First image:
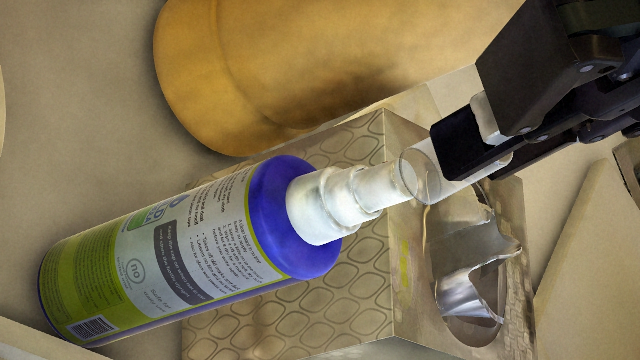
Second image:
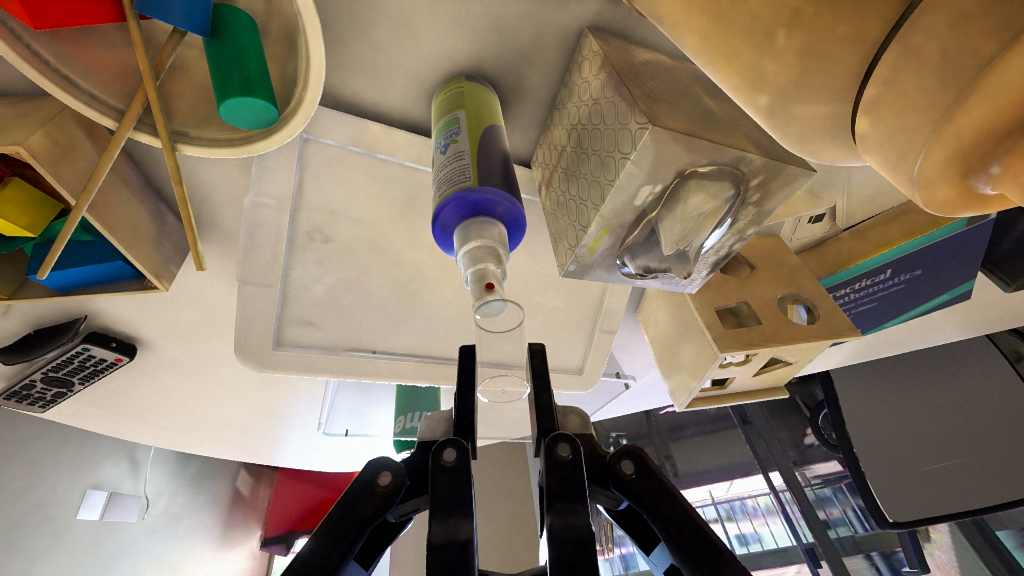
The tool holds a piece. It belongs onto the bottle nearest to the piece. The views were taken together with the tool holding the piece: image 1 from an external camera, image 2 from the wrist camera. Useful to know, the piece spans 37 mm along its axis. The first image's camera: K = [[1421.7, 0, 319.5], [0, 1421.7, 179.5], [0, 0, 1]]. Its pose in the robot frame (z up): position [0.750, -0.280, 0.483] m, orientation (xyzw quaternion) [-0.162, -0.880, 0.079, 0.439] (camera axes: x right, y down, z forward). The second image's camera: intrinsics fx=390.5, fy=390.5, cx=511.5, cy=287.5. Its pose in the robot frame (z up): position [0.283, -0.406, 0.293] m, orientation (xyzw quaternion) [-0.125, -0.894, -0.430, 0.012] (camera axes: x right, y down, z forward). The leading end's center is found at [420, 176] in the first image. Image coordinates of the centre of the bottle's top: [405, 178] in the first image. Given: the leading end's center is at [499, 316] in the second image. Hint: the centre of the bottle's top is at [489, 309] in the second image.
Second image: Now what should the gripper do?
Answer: Swing the piece's back end 3° right and 6° farther from the camera, pivoting on its leading end. Shift the piece 3.8 mm left. Then guide it straight on.
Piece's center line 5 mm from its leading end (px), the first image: [430, 171]
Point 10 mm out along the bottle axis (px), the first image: [427, 170]
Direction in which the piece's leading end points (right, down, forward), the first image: [-0.68, 0.37, 0.63]
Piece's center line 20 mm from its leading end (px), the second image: [501, 353]
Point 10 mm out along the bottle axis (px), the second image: [491, 328]
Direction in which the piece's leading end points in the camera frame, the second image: [-0.07, -0.71, 0.71]
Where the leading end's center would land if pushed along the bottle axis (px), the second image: [498, 309]
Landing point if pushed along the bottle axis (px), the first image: [411, 179]

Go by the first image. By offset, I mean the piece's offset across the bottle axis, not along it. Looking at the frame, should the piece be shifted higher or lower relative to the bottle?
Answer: Higher

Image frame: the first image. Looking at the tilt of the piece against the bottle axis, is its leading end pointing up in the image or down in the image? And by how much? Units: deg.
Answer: 6° down

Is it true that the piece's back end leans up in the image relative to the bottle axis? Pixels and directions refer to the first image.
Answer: Yes
